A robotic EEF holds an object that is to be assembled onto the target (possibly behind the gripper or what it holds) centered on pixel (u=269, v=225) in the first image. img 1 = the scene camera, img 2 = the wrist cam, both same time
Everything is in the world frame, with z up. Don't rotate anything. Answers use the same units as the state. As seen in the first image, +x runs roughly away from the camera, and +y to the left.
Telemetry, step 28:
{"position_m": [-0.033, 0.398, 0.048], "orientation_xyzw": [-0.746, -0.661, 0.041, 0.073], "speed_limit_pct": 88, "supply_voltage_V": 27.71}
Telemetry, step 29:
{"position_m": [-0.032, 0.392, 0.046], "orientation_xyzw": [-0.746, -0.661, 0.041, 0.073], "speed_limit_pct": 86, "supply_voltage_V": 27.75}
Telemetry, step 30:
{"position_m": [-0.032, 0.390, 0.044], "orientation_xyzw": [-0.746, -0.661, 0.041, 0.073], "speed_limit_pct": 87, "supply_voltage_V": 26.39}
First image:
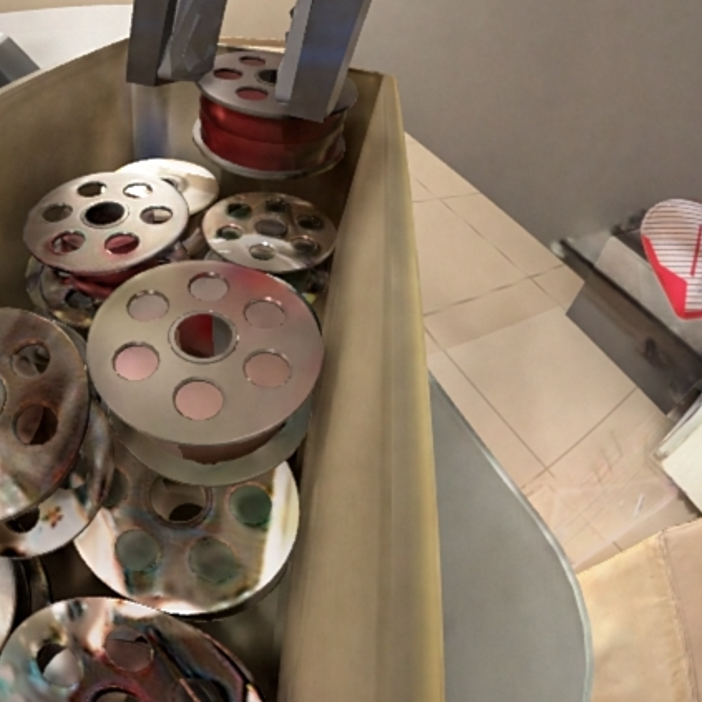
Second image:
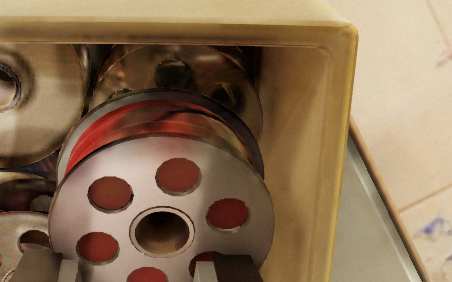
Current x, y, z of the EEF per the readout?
[-0.032, 0.390, 0.044]
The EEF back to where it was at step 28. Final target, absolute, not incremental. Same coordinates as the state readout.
[-0.033, 0.398, 0.048]
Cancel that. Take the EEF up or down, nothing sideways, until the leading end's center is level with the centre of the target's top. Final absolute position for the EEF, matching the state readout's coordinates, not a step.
[-0.032, 0.390, 0.026]
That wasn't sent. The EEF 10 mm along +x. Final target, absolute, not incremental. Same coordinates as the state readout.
[-0.022, 0.390, 0.044]
